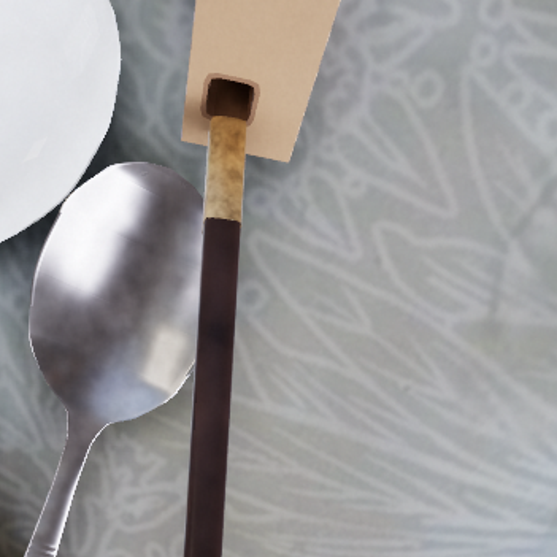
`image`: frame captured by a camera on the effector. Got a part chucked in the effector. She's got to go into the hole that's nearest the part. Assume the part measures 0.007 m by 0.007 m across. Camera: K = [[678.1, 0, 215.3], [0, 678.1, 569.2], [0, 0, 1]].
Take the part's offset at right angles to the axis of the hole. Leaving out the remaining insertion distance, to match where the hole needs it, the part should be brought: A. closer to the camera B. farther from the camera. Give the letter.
A

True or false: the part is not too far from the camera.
False

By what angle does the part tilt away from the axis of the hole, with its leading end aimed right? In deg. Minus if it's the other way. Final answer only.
-3

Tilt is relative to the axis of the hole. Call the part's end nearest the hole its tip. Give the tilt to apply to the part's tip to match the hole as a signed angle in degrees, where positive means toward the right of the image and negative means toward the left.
+3°

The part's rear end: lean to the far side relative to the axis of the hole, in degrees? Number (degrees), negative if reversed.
0

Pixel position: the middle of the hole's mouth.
(229, 101)

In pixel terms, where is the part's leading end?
(227, 128)

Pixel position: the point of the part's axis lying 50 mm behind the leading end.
(213, 372)

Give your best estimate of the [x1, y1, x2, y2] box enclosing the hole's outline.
[204, 75, 256, 124]

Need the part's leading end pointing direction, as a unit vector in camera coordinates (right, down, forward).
[0.05, -0.98, 0.18]

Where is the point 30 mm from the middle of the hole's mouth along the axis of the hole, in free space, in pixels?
(212, 245)

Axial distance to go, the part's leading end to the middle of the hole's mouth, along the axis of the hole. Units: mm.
1.8 mm

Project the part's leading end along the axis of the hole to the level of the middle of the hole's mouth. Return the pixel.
(228, 119)

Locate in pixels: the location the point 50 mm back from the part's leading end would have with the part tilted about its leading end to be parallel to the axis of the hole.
(198, 370)
